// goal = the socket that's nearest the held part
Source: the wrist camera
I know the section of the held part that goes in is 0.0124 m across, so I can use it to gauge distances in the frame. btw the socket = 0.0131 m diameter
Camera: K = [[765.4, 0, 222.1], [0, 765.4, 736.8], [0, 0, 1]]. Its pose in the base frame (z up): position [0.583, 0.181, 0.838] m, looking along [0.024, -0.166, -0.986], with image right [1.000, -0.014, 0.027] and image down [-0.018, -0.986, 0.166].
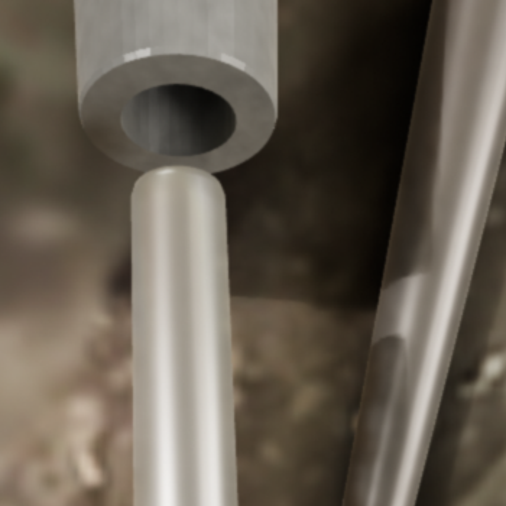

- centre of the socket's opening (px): (178, 122)
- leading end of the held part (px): (178, 188)
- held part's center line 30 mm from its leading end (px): (185, 470)
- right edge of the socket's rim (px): (236, 123)
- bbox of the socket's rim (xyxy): [120, 83, 236, 156]
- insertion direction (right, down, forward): [-0.01, -0.99, -0.17]
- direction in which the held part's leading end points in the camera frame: [-0.02, -0.99, -0.15]
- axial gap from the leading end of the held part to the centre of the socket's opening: 8.7 mm
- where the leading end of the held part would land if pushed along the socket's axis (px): (176, 100)
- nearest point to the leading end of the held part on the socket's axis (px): (180, 206)
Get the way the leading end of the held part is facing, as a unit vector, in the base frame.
[0.00, 1.00, -0.01]
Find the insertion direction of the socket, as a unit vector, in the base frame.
[0.00, 1.00, 0.00]
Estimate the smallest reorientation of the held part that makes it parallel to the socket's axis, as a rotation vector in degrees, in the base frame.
[1, 0, 0]
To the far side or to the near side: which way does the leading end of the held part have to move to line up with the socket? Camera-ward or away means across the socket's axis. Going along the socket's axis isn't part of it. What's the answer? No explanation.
far side
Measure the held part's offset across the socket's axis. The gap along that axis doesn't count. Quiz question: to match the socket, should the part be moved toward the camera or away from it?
Away from it
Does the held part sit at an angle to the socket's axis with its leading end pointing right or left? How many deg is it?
0°
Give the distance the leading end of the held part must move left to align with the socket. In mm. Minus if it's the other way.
-0.2
